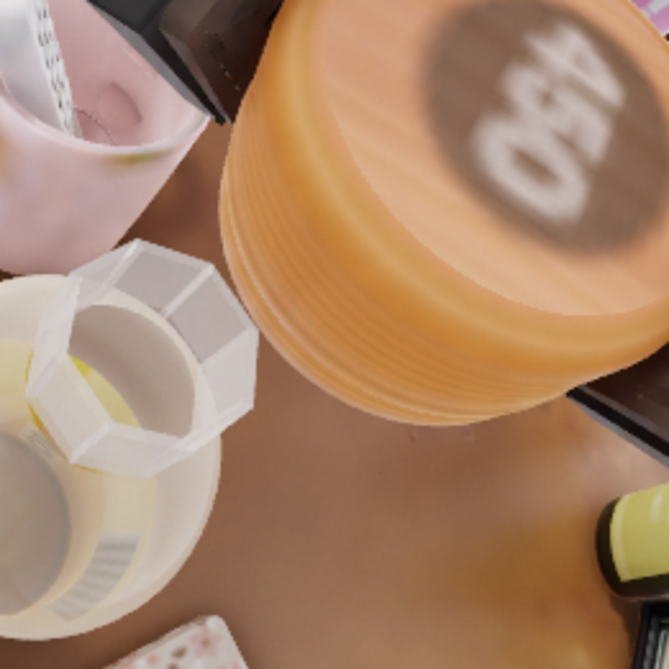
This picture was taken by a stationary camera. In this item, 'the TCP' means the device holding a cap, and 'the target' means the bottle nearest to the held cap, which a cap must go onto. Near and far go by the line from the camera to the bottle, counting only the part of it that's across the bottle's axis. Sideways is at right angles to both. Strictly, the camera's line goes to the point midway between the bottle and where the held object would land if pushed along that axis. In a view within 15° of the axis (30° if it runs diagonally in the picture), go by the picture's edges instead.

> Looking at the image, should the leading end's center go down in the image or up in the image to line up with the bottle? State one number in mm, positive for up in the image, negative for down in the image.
6.4

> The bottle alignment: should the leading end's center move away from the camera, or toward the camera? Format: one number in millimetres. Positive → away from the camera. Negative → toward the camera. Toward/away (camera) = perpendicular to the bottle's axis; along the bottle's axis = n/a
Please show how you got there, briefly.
Leading end at (423, 223), bottle at (163, 341)
Gap along the axis ≈ 37.7 mm
Pushed straight on, it lands at (207, 376)
Its miss has a component of 11.8 px away from the camera
Scale that way ≈ 7.28 px/mm
Offset = 11.8 / 7.28 = 1.6 mm
=> -1.6

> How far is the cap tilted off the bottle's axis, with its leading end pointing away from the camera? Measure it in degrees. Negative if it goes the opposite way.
21

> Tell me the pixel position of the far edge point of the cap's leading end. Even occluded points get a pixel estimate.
(532, 124)

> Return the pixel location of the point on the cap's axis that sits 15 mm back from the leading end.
(513, 131)

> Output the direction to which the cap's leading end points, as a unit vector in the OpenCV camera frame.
[-0.24, 0.18, 0.96]

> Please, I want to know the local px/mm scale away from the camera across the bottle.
7.4

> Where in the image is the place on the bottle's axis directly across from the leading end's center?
(361, 165)

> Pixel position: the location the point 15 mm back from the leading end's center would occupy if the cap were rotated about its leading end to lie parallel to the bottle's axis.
(570, 123)
